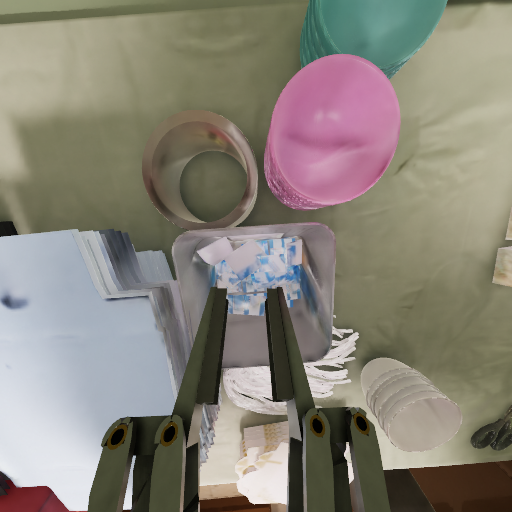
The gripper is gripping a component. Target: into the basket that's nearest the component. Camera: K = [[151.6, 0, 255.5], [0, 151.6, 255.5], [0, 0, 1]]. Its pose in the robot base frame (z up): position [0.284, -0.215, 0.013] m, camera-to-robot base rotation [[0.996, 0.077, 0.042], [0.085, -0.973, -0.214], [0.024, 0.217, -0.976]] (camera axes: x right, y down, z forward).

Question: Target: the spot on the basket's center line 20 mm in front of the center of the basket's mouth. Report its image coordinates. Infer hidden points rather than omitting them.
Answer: x=259, y=318
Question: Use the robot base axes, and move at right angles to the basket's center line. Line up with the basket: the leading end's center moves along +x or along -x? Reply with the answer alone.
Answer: +x
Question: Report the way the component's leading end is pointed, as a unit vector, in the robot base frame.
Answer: [0.01, 0.27, -0.96]
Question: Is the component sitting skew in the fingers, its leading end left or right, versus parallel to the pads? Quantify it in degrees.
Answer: Unclear from this view: somewhere between 23.0 degrees left and 17.0 degrees right. A closer look or another angle would help.
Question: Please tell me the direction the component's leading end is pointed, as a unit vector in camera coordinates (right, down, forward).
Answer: [0.01, -0.47, 0.88]
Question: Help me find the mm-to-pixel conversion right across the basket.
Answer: 1.1
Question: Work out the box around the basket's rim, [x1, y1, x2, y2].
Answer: [170, 222, 334, 370]
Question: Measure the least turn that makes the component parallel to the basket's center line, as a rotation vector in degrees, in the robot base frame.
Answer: [-16, 0, 0]
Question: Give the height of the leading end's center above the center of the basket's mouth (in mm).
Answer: 4 mm
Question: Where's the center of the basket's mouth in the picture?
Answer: x=258, y=304
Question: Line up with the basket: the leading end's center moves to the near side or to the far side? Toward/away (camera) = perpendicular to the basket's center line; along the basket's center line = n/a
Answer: far side
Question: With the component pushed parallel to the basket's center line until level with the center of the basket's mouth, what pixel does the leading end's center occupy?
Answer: x=246, y=301
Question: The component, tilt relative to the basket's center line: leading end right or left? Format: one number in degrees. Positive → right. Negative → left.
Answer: 1.7
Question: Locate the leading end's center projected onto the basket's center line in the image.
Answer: x=258, y=306
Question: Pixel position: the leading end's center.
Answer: x=246, y=303
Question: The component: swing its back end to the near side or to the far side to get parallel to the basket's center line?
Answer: near side
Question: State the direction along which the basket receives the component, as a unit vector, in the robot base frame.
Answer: [0.00, 0.00, -1.00]
